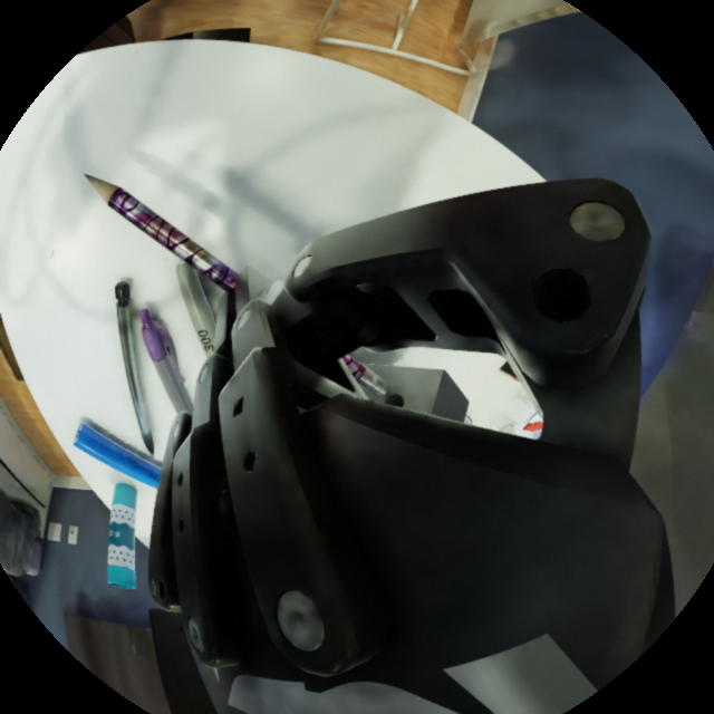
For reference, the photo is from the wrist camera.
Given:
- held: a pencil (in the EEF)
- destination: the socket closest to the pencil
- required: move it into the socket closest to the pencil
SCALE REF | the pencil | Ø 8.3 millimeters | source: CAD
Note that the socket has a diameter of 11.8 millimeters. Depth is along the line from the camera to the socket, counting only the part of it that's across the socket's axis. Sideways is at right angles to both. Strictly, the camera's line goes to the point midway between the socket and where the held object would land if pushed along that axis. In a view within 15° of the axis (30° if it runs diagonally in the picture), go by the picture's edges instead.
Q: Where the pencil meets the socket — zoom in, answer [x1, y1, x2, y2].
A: [330, 350, 450, 470]
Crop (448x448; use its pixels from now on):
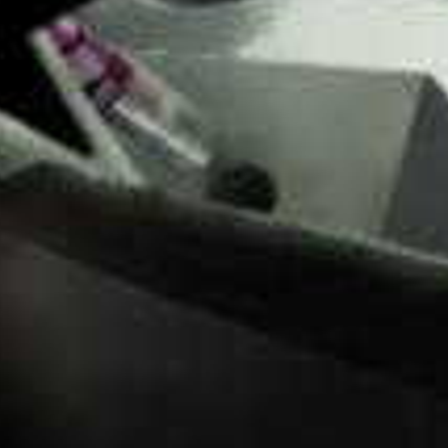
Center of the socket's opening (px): (237, 204)
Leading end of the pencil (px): (199, 147)
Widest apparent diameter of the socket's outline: 89 px
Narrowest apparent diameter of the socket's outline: 70 px
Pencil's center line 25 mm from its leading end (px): (74, 60)
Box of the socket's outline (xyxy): [199, 163, 276, 246]
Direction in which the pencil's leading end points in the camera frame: [0.66, 0.49, 0.56]
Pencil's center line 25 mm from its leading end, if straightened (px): (91, 63)
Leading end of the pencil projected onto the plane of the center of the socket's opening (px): (212, 157)
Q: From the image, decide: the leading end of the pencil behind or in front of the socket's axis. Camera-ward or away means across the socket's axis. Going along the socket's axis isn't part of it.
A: Behind
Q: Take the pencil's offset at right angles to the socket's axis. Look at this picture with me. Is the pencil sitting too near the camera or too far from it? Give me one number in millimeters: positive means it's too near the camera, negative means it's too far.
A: -8 mm
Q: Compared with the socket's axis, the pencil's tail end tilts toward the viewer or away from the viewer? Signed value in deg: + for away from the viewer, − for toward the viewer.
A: 7
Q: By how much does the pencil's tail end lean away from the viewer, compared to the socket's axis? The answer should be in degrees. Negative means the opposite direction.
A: 7
